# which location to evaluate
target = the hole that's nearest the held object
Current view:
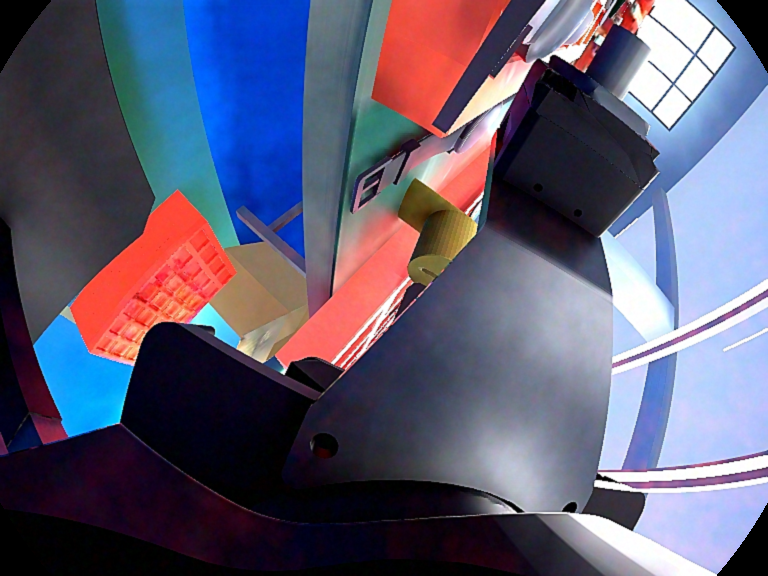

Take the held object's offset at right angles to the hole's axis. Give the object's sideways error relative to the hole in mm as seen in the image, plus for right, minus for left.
-4 mm
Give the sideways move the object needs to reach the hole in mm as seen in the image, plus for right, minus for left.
+4 mm
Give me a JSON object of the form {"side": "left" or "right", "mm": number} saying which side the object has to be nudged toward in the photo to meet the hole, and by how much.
{"side": "right", "mm": 4}
